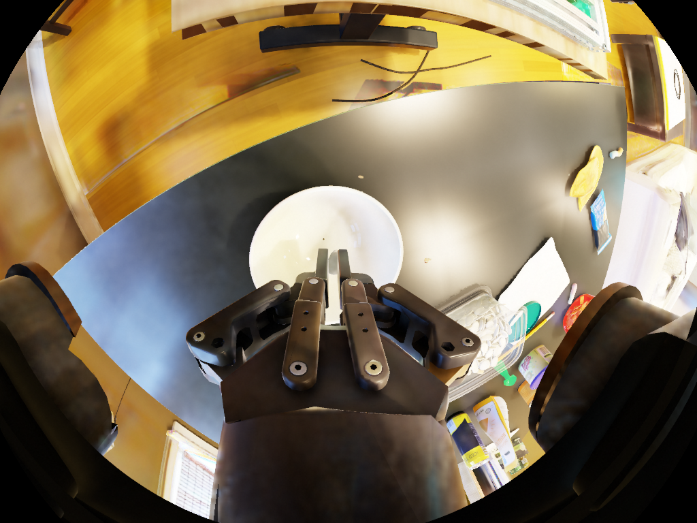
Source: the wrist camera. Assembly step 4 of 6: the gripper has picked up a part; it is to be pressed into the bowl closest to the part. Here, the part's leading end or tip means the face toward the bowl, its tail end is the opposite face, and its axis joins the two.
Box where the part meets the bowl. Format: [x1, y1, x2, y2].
[210, 110, 460, 360]
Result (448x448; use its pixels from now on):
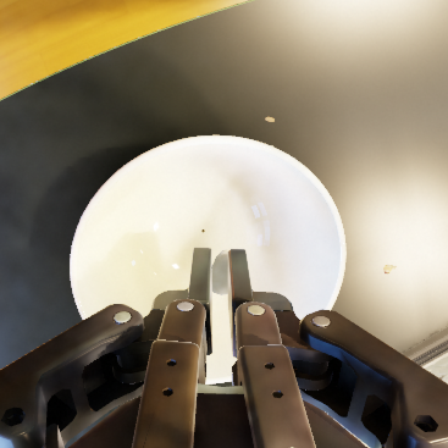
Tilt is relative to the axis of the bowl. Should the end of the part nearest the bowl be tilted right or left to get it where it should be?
left
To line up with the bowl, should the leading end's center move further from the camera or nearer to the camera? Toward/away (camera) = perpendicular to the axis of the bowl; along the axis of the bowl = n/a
Further
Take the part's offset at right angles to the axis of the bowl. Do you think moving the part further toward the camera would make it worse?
Yes
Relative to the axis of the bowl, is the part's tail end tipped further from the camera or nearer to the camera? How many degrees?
3.5° further
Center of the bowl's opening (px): (212, 277)
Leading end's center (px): (224, 270)
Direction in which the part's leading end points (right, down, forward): [-0.13, -0.54, 0.83]
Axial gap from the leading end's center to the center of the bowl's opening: 8.1 mm
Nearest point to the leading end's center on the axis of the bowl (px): (215, 288)
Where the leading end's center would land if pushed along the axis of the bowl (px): (220, 261)
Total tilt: 5.7°
